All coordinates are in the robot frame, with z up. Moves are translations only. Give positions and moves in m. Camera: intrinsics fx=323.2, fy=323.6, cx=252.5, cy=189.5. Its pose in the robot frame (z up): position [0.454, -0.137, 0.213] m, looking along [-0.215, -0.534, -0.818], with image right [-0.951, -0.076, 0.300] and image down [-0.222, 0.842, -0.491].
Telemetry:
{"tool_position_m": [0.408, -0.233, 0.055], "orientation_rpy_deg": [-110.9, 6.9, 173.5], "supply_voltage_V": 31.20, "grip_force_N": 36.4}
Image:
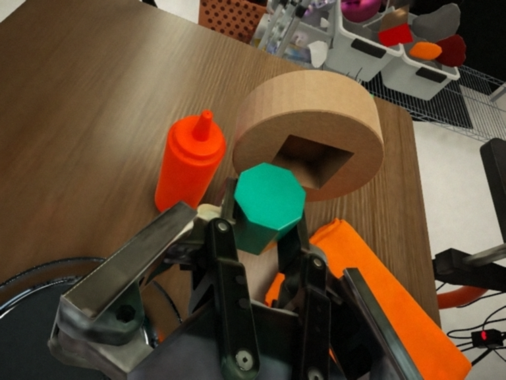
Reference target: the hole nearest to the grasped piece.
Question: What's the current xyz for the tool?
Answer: [0.408, -0.233, 0.055]
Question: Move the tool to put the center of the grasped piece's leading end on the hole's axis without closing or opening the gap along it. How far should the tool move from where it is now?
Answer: [-0.022, 0.000, 0.007]
